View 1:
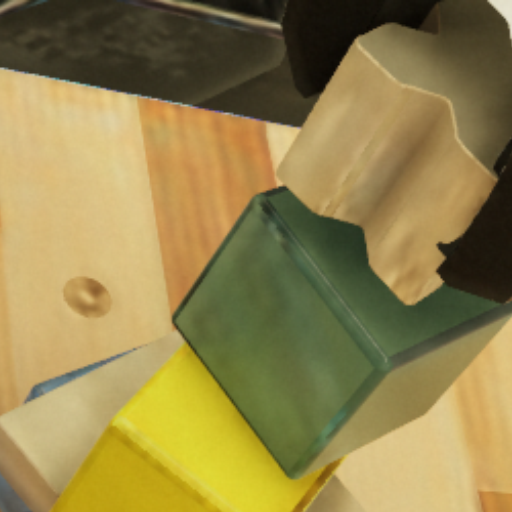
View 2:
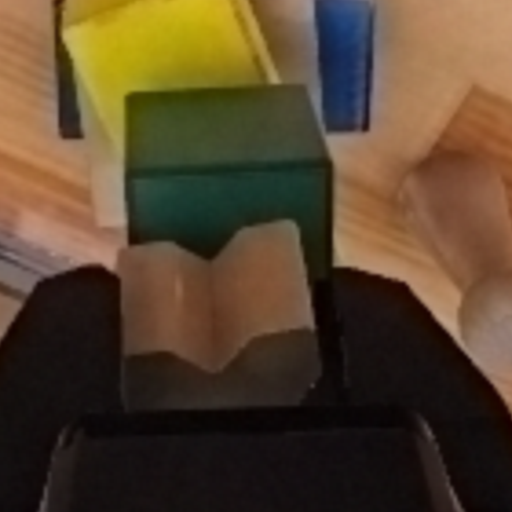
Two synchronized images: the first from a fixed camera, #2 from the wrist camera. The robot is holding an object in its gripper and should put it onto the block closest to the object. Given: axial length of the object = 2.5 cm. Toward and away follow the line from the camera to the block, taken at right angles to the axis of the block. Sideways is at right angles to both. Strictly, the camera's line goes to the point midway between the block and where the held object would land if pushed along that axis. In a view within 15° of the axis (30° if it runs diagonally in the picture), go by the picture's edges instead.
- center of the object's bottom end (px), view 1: [396, 205]
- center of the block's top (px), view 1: [394, 249]
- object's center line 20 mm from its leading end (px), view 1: [466, 104]
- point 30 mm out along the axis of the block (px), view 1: [505, 106]
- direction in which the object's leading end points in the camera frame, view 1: [-0.49, 0.55, 0.68]
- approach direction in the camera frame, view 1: [-0.52, 0.53, 0.67]
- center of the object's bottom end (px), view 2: [220, 308]
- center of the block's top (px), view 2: [232, 258]
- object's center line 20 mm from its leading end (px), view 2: [226, 400]
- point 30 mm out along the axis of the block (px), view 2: [251, 386]
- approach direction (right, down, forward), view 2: [-0.02, -0.38, 0.93]
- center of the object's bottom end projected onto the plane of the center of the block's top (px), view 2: [216, 277]
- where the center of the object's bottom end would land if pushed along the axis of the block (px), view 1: [368, 242]

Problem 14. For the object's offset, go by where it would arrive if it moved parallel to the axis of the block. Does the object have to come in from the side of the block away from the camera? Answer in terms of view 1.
No

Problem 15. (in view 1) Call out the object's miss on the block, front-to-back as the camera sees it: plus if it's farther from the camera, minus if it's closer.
-2.0 mm

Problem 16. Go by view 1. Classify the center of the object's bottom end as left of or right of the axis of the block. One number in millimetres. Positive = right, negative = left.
-3.2

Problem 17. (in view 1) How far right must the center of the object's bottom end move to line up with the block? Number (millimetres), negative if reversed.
3.2

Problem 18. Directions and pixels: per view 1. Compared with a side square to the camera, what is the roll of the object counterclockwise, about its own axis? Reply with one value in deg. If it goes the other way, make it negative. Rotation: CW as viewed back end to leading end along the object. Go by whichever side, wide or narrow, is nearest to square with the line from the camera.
-15

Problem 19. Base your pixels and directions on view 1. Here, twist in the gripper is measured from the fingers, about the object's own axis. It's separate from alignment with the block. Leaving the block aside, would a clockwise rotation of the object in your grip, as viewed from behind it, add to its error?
No

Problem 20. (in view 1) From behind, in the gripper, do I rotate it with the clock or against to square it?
with

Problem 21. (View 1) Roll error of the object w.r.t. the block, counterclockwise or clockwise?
counterclockwise

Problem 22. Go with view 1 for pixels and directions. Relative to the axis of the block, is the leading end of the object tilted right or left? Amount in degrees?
right, 2°

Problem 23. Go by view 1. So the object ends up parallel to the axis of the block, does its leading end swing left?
yes

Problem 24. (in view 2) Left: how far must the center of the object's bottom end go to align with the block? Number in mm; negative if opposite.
-2.6

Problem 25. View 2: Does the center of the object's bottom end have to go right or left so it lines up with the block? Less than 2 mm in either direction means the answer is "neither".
right
